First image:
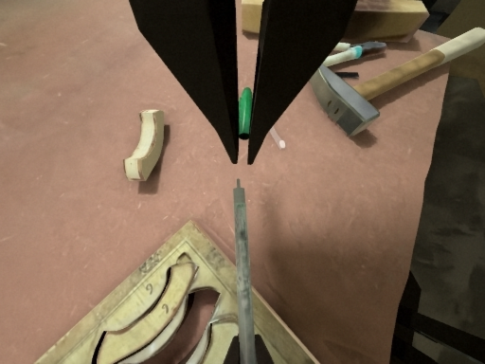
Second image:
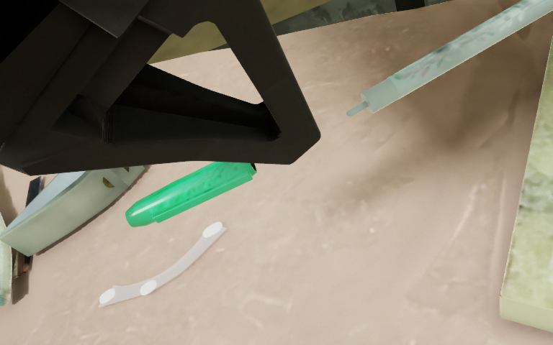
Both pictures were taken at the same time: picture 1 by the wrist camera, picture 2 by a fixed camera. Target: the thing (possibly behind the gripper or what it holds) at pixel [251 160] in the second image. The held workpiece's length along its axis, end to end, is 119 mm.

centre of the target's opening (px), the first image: [244, 136]
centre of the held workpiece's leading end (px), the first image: [238, 178]
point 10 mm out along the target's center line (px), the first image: [243, 148]
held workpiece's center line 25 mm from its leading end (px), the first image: [240, 218]
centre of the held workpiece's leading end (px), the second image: [346, 115]
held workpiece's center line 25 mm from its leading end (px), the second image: [416, 74]
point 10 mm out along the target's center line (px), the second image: [278, 147]
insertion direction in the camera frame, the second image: [-0.90, 0.43, 0.11]
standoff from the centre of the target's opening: 34 mm
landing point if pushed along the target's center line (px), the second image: [250, 162]
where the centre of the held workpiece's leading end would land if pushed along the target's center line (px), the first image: [241, 134]
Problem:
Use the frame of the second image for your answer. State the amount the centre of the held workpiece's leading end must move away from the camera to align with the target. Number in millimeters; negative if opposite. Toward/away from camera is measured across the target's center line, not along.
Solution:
3
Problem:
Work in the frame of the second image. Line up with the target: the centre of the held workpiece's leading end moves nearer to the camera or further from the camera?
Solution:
further
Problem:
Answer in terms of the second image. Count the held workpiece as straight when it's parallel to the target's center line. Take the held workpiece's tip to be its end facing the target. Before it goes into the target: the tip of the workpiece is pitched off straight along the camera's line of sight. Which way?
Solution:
Toward the lens
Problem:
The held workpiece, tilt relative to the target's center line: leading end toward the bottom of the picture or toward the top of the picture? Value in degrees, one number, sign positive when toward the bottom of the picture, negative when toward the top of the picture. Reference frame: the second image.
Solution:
4
